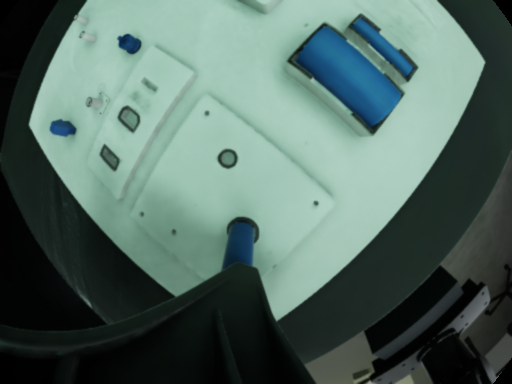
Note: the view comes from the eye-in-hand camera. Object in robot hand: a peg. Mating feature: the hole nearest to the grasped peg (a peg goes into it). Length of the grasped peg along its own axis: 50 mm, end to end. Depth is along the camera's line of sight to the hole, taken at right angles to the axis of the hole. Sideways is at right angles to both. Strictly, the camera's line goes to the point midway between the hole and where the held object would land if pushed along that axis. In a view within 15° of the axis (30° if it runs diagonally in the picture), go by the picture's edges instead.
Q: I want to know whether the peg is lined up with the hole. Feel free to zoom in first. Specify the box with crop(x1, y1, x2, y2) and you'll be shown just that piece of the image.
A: crop(190, 170, 290, 270)
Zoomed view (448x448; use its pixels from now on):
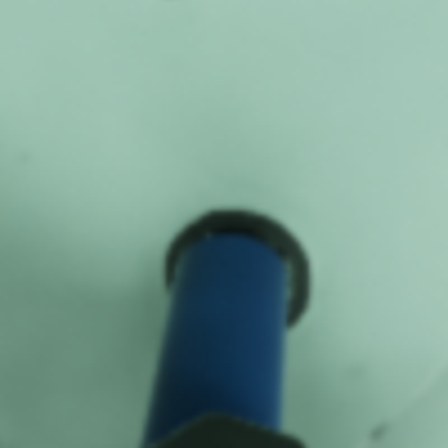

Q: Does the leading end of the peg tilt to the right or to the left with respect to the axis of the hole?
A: left

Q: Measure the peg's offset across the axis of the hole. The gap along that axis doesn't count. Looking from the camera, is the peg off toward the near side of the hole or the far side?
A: Near side

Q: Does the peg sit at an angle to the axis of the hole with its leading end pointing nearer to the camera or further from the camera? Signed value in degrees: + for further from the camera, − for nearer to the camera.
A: -11.8

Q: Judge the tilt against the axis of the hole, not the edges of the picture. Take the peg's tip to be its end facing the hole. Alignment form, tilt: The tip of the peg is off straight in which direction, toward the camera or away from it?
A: The tip is off straight by 11.8° toward the camera.

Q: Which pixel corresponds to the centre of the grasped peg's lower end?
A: (232, 275)

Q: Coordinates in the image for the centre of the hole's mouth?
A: (238, 278)

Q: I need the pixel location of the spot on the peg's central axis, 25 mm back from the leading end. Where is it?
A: (216, 401)

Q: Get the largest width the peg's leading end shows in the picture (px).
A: 113 px

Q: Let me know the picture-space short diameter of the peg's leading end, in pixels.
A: 88 px

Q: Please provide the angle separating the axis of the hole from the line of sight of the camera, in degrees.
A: 25.7°

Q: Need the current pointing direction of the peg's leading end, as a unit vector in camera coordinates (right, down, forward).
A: [0.02, -0.46, 0.89]

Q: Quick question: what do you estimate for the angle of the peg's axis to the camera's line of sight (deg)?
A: 38.3°

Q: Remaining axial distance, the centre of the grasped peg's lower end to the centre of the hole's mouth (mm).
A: 8.0 mm

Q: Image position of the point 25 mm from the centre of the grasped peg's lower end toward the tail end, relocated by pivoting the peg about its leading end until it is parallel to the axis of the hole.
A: (197, 360)

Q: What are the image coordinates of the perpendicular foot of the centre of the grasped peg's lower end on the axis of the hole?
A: (229, 300)

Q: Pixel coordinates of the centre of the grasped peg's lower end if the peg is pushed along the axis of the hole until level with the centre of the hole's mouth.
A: (240, 253)

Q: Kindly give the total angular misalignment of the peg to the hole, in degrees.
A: 14.8°
